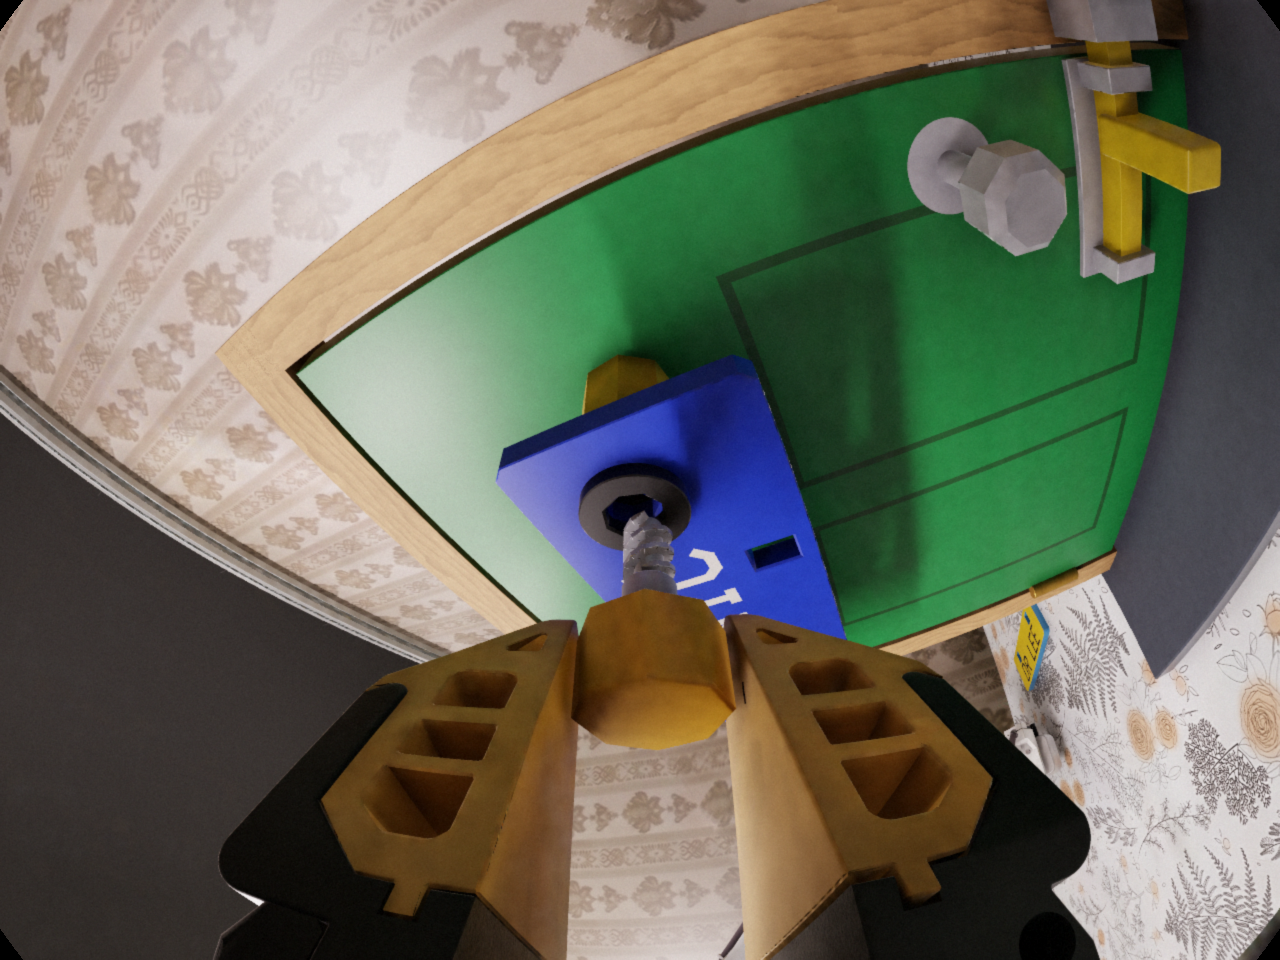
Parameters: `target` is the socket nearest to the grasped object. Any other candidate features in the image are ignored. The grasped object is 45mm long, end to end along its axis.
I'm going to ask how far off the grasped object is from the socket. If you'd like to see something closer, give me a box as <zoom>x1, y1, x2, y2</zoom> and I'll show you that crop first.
<zoom>500, 410, 770, 680</zoom>
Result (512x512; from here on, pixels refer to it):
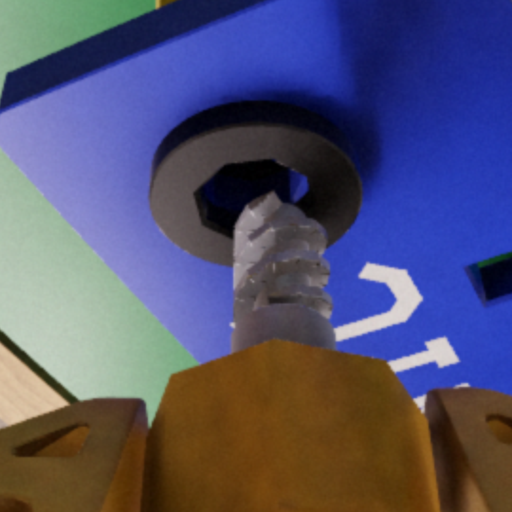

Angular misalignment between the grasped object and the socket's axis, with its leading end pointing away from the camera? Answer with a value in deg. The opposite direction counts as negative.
6

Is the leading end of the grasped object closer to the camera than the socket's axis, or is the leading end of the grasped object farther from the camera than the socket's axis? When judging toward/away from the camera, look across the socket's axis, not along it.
farther

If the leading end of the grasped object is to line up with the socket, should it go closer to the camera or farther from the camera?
closer

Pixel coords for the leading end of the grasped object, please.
(279, 221)

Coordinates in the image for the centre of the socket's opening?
(255, 202)

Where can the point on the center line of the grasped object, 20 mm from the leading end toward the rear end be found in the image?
(283, 358)

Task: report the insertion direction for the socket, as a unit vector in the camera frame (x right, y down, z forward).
[-0.03, -0.69, 0.73]

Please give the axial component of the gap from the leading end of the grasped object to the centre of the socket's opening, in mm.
1.6

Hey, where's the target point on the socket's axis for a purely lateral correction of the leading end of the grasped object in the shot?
(255, 213)

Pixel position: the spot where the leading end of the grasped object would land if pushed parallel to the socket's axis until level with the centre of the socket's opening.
(279, 210)

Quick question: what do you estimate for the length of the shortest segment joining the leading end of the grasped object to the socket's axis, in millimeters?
3.0
